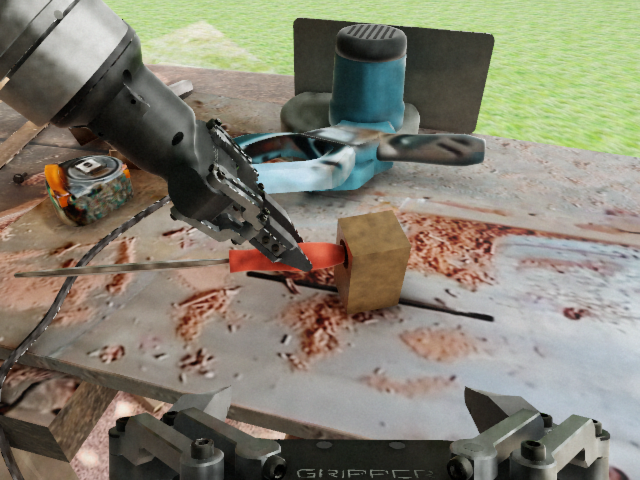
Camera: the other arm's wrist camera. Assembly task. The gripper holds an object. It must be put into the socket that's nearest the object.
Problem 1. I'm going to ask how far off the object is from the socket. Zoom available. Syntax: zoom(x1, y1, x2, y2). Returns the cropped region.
zoom(250, 190, 390, 330)
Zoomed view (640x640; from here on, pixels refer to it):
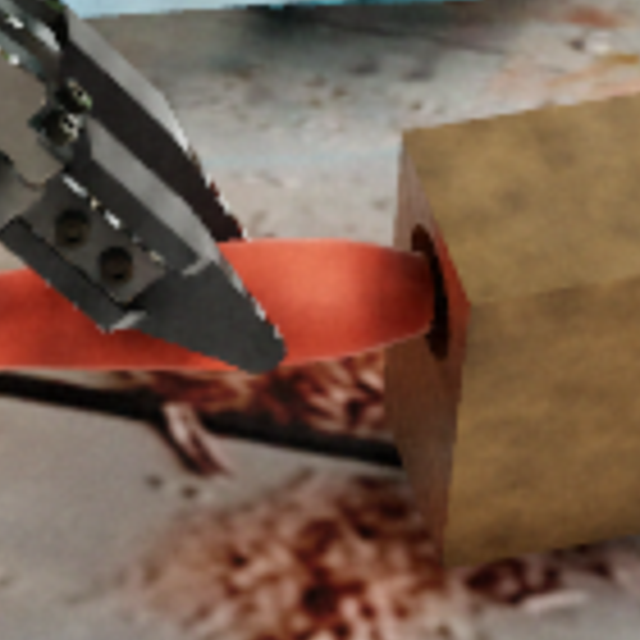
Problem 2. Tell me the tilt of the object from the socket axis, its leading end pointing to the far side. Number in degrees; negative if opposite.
0
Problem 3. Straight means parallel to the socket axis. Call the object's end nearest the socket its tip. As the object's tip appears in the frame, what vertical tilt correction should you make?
Tip tilted up
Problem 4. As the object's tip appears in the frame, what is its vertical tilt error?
Tip tilted down
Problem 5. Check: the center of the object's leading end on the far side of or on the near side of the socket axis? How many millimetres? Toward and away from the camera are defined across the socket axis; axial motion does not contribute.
Can't tell exactly from this view: probably between 6.0 mm to the near side and 8.0 mm to the far side. I'd look again from closer, or from another side.
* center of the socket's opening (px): [429, 292]
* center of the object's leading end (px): [423, 292]
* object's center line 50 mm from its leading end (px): [134, 311]
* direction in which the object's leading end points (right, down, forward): [0.98, -0.06, 0.19]
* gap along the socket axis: 1.2 mm
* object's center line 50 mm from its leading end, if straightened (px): [138, 342]
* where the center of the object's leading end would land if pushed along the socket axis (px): [429, 291]
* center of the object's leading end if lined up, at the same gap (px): [423, 293]
